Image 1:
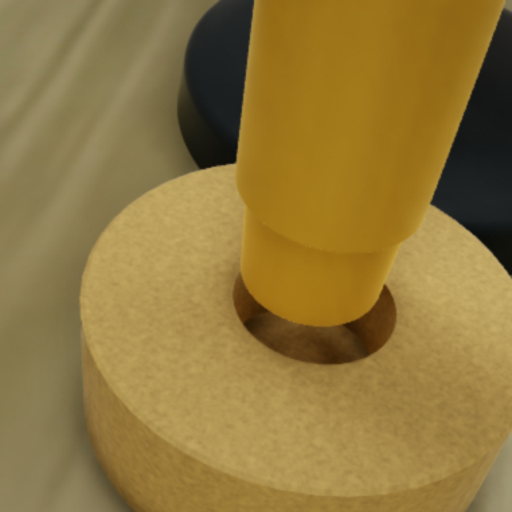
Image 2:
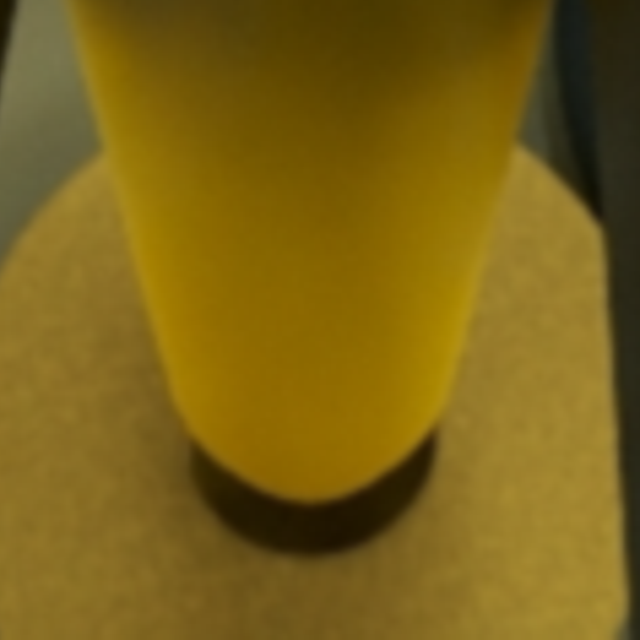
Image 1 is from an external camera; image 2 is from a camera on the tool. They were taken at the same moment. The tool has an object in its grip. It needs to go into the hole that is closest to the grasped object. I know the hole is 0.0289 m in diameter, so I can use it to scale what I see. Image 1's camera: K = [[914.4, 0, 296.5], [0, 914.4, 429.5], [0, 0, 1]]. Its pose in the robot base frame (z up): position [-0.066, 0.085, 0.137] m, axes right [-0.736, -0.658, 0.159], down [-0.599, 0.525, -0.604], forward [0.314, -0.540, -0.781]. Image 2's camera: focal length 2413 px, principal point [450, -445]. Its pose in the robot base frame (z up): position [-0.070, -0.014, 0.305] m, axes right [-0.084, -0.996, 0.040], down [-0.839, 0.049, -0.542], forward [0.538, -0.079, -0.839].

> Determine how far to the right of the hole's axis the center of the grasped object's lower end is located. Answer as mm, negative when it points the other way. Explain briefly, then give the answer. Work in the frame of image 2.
Leading end at [311, 387], hole at [310, 418]
Gap along the axis ≈ 4.0 mm
Pushed straight in, it lands at [312, 396]
Its miss has a component of 0.6 px to the right
Scale that way ≈ 8.96 px/mm
Offset = 0.6 / 8.96 = 0.1 mm
=> 0.1

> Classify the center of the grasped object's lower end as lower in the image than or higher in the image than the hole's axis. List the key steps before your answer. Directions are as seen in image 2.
Leading end at [311, 387], hole at [310, 418]
Gap along the axis ≈ 4.0 mm
Pushed straight in, it lands at [312, 396]
Its miss has a component of 21.8 px toward the top of the picture
Scale that way ≈ 9.24 px/mm
Offset = 21.8 / 9.24 = 2.4 mm
=> Higher

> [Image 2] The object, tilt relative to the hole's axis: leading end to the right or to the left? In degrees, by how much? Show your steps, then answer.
Leading end at [311, 387]
50 mm back along its center line: [311, 252]
If it were straight, that would be at [307, 252]
The difference has a component of 3.7 px to the right
At about 10.74 px/mm, that's 3.7 / 10.74 = 0.3 mm
Its back end leans asin(0.3 / 50) = 0° that way
=> 0 degrees
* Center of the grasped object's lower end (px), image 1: [310, 276]
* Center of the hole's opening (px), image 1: [315, 302]
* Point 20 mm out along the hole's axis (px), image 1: [337, 210]
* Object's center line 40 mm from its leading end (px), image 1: [362, 62]
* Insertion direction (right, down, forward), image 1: [-0.16, 0.60, 0.78]
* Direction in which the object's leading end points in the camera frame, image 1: [-0.16, 0.61, 0.78]
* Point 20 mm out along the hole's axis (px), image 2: [309, 372]
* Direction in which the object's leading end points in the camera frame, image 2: [-0.05, 0.54, 0.84]
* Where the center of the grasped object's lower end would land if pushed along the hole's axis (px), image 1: [306, 293]

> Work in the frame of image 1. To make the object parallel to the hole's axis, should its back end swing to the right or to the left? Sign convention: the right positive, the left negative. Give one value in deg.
0
